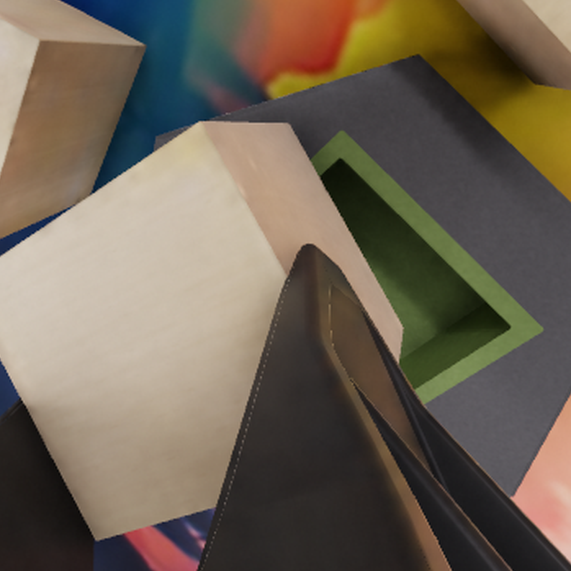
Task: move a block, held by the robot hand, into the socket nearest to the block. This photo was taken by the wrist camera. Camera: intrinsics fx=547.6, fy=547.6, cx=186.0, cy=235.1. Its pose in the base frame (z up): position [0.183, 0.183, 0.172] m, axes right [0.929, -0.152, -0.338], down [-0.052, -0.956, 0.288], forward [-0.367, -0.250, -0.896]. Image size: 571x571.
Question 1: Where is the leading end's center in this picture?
(243, 275)
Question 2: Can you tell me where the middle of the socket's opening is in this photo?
(331, 314)
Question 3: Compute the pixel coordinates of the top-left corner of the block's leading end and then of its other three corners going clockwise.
(111, 232), (289, 122), (404, 328), (205, 406)
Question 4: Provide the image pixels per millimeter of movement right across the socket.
3.9
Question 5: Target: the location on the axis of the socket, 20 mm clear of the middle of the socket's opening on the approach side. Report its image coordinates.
(323, 350)
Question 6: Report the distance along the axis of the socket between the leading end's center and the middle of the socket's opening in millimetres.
4.9 mm
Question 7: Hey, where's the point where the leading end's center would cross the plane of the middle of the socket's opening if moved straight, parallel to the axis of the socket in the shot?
(248, 269)
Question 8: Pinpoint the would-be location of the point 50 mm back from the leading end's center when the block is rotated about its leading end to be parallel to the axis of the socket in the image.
(177, 371)
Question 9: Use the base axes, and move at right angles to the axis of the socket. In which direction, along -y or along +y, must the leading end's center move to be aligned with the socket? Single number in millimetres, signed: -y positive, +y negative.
+13.4
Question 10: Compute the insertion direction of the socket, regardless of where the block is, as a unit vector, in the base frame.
[0.00, 0.00, -1.00]
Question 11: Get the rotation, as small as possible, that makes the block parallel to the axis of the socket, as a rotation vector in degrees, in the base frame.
[7, 3, 0]
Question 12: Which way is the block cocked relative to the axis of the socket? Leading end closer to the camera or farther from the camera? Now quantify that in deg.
Farther, 4°
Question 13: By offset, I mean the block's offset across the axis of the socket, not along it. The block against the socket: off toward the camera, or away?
toward the camera
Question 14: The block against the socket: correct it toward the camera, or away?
away
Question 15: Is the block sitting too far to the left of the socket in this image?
Yes
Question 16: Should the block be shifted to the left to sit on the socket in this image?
No
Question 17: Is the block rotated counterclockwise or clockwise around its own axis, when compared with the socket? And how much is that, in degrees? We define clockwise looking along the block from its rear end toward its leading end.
Clockwise, 14°
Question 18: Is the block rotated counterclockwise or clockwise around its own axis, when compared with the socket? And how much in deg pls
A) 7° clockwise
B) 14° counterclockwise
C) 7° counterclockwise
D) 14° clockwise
D
